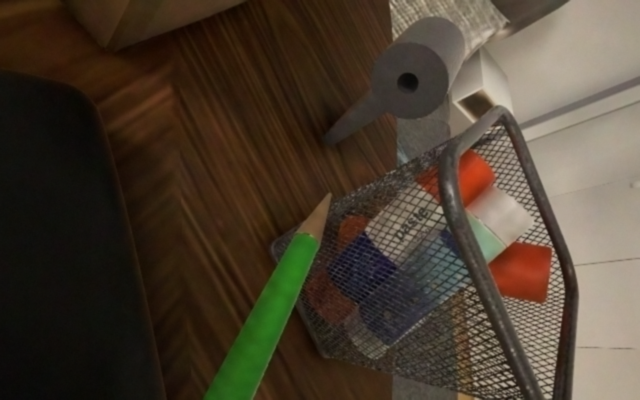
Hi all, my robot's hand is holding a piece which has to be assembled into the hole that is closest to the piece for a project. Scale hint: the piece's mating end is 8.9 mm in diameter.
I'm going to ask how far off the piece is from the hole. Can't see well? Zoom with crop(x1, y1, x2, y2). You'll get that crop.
crop(210, 50, 450, 290)
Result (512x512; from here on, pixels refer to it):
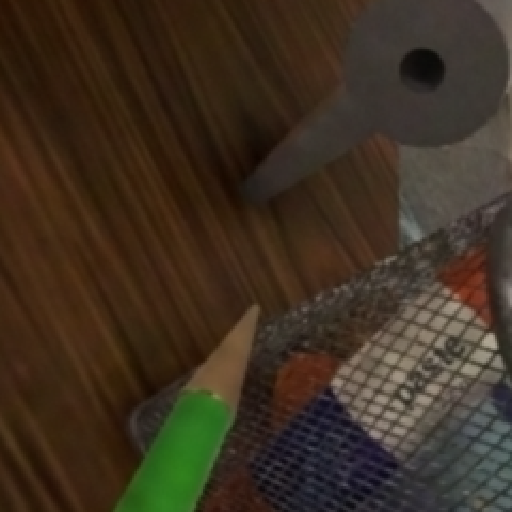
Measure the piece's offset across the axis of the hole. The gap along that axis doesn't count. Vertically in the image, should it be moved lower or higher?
Higher
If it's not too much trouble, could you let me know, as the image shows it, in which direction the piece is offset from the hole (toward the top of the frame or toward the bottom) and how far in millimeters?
Toward the bottom of the frame, 5 mm
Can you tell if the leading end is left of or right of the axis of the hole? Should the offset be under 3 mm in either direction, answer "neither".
neither
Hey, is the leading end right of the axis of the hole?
No
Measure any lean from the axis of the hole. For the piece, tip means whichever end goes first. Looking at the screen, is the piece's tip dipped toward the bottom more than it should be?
Yes
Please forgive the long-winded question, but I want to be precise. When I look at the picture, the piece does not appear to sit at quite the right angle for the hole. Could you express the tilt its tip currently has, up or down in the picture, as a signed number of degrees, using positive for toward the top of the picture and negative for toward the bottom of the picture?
-2°
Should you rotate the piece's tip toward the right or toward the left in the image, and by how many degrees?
Toward the right, 8°
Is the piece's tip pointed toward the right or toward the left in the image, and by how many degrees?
Toward the left, 8°
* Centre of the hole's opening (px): x=421, y=71
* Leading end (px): x=256, y=307
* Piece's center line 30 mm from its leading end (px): x=191, y=437
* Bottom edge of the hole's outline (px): x=417, y=93
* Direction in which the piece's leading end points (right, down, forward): [0.32, -0.61, 0.73]
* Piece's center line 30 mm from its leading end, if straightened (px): x=165, y=432
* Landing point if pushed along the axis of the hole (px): x=414, y=88
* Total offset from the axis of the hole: 5 mm
